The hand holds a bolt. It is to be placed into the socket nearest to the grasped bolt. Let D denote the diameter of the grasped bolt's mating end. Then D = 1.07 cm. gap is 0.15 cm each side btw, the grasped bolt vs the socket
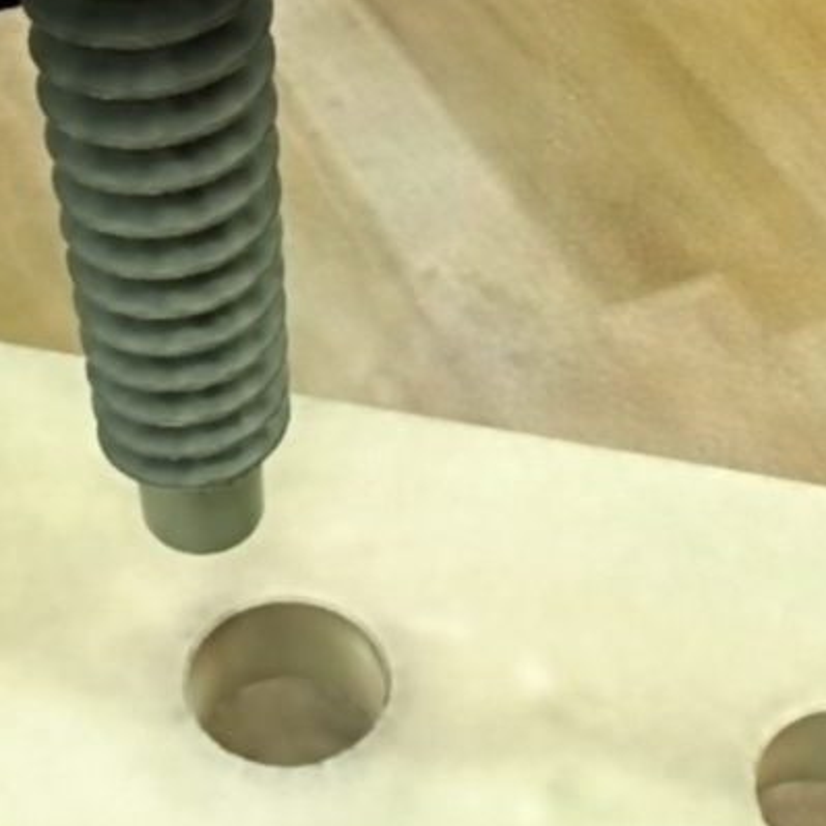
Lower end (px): (204, 512)
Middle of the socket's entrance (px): (286, 678)
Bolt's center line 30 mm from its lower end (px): (155, 67)
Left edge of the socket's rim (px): (186, 684)
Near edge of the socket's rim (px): (292, 764)
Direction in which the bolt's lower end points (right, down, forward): [0.00, 0.57, 0.82]
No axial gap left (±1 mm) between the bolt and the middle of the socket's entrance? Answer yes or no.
No
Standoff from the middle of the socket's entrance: 19 mm
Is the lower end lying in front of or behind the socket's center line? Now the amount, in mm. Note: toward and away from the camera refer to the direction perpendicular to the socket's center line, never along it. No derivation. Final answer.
0 mm
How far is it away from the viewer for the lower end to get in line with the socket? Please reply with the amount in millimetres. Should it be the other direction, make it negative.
0
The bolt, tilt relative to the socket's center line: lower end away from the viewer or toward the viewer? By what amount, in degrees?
Toward, 2°
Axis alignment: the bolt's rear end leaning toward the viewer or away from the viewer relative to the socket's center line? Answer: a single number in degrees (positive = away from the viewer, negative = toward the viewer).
+2
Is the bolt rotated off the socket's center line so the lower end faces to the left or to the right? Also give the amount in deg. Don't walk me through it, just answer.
Right, 1°
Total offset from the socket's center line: 5 mm
